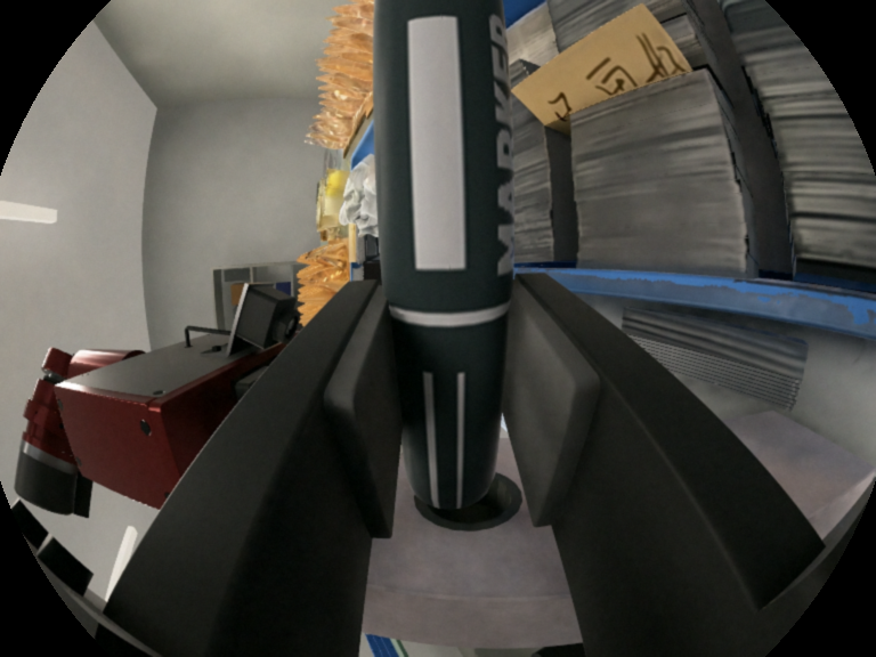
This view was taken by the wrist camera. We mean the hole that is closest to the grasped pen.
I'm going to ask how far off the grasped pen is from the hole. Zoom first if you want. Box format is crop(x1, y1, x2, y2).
crop(200, 40, 730, 570)
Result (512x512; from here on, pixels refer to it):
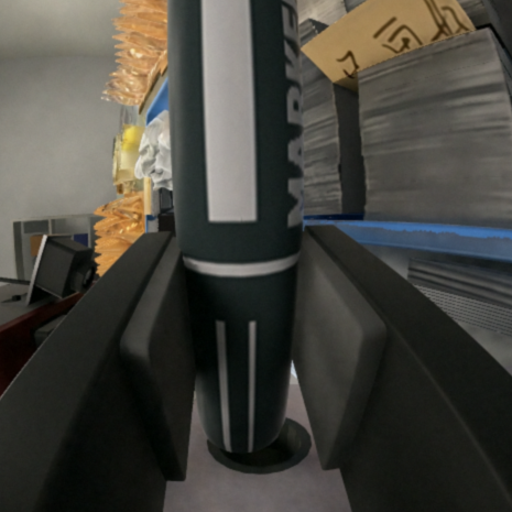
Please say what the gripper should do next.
Tilt the grasped pen's rear end 15 deg away from the camera, pivoting on its leading end. Move the grasped pen 4.7 mm right and 2.1 mm away from the camera. Then slide it straight in.
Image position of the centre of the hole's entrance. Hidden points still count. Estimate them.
[259, 439]
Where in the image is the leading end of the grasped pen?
[242, 422]
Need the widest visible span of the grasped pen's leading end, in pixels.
81 px
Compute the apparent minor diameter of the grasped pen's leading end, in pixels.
58 px
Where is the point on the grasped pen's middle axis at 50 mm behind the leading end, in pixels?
[239, 233]
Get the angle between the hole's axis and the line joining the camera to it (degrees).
53 deg
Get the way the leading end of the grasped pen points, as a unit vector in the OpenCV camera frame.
[0.03, 0.93, 0.37]
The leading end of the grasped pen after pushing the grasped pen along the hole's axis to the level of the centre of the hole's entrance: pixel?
[242, 444]
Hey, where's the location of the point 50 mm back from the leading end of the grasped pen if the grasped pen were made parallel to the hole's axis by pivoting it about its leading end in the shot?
[239, 227]
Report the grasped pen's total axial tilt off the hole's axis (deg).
15 deg
